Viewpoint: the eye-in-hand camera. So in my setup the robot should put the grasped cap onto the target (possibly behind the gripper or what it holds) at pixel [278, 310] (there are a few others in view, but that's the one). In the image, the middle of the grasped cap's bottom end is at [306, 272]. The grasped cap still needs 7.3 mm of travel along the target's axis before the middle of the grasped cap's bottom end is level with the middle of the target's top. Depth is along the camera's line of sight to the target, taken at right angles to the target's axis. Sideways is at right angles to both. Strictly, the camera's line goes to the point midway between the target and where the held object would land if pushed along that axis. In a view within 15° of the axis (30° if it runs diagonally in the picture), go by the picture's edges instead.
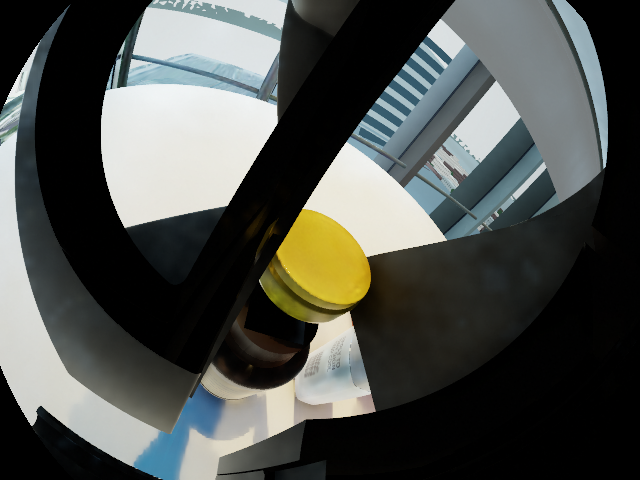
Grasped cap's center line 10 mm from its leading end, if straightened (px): [319, 256]
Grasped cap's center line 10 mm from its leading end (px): [320, 257]
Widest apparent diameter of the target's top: 91 px
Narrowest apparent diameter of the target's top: 75 px
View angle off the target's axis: 33 deg
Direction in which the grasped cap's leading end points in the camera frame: [-0.53, 0.60, 0.60]
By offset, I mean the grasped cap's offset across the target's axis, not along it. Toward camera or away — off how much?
15.8 mm away from the camera.
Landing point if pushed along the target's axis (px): [298, 282]
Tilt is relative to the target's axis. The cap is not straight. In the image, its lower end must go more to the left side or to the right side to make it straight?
right
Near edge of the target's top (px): [251, 342]
